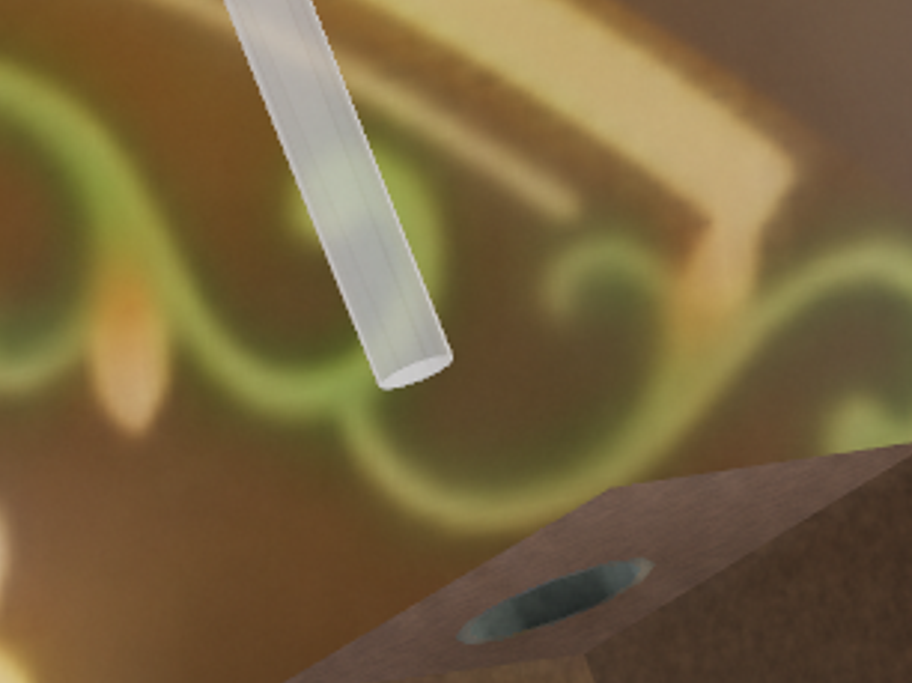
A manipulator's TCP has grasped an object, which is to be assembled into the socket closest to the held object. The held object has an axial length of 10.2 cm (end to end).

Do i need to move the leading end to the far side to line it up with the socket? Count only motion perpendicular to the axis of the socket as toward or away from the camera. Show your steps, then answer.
Leading end at x=416, y=372, socket at x=555, y=600
Gap along the axis ≈ 14.1 mm
Pushed straight in, it lands at x=500, y=590
Its miss has a component of 29.7 px to the far side
Scale that way ≈ 3.38 px/mm
Offset = 29.7 / 3.38 = 8.8 mm
Answer: No
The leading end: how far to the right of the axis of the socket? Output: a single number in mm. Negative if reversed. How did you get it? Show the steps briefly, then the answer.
Leading end at x=416, y=372, socket at x=555, y=600
Gap along the axis ≈ 14.1 mm
Pushed straight in, it lands at x=500, y=590
Its miss has a component of 47.3 px left
Scale that way ≈ 16.85 px/mm
Offset = 47.3 / 16.85 = 2.8 mm
Answer: -2.8
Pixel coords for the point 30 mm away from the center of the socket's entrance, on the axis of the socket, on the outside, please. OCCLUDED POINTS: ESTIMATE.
x=374, y=131
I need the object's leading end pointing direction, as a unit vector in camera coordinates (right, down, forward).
[0.36, 0.91, 0.19]
